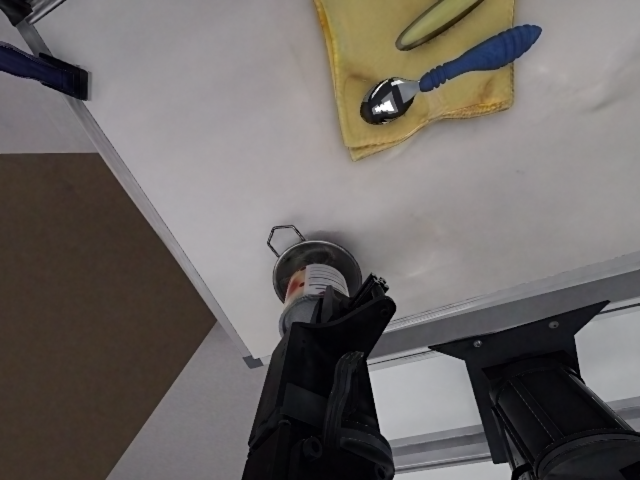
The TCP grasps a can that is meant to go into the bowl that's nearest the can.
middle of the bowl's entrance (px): x=316, y=282
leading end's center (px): x=317, y=289
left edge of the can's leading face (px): x=287, y=287
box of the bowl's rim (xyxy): [276, 243, 358, 316]
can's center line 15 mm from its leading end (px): x=317, y=298
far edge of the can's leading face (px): x=314, y=313
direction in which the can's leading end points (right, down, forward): [-0.01, -0.38, 0.93]
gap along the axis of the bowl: 6 mm
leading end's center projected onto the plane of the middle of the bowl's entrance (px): x=317, y=286
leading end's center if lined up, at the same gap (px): x=316, y=285
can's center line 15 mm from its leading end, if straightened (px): x=316, y=297

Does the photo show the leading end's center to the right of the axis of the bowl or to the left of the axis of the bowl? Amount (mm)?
right, 2 mm

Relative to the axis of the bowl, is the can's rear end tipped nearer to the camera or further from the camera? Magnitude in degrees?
further, 1.4°

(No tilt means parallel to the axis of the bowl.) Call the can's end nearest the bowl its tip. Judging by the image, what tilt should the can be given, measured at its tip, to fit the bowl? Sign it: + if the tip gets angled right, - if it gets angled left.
4.0°

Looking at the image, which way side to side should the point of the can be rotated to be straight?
Right

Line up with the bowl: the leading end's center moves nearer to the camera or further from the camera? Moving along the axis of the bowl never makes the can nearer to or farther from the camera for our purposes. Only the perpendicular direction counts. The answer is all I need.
nearer

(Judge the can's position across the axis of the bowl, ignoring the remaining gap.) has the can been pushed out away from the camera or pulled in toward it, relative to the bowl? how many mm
pushed out away from the camera, 5 mm
